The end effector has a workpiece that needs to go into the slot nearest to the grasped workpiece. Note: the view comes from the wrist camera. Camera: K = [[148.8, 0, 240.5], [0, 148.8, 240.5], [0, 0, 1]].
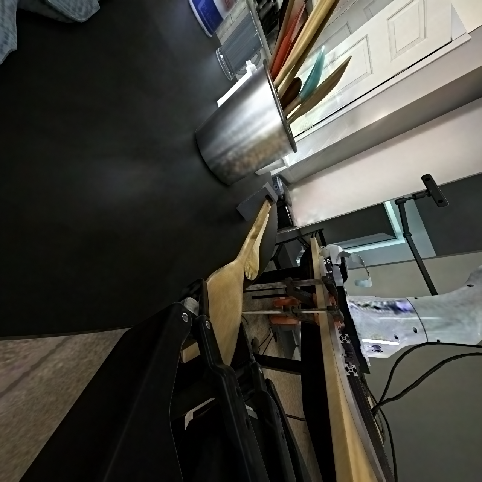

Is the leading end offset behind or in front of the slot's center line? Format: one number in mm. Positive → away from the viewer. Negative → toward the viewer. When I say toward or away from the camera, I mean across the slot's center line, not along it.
10.4

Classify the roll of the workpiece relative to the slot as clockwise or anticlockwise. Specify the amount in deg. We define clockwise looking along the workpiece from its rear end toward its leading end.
Hard to tell from this view: probably between 24° clockwise and 4° anticlockwise. A closer look or another angle would help.
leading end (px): (268, 203)
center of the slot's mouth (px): (268, 198)
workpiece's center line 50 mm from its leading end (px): (263, 213)
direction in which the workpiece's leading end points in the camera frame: [0.30, -0.56, 0.77]
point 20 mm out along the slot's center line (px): (267, 202)

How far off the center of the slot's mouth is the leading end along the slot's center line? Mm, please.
Hard to tell at this size: roughly 0 to 5 mm. A closer look would settle it.
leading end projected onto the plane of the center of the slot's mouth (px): (268, 203)
